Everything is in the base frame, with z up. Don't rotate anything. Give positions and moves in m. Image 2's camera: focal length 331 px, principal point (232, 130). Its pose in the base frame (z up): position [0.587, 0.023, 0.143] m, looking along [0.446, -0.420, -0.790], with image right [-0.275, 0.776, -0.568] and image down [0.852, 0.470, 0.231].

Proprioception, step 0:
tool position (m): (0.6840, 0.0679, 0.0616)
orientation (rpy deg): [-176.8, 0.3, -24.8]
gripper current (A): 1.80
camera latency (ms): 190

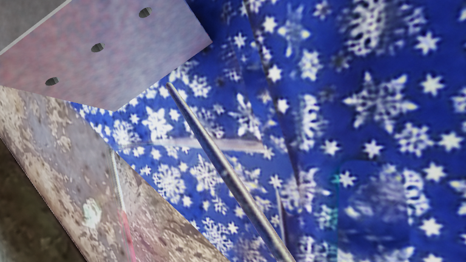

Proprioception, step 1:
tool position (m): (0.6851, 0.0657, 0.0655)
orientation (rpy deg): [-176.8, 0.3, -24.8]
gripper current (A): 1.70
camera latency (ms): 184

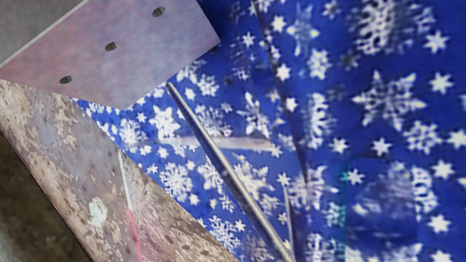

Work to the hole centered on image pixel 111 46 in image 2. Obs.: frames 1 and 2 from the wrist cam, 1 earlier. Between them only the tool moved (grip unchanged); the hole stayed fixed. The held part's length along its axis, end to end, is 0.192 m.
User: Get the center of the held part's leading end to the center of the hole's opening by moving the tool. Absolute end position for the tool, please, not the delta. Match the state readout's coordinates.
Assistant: (0.6803, 0.0427, 0.0723)

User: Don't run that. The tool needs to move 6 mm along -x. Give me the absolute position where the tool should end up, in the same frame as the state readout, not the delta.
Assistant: (0.6791, 0.0657, 0.0655)
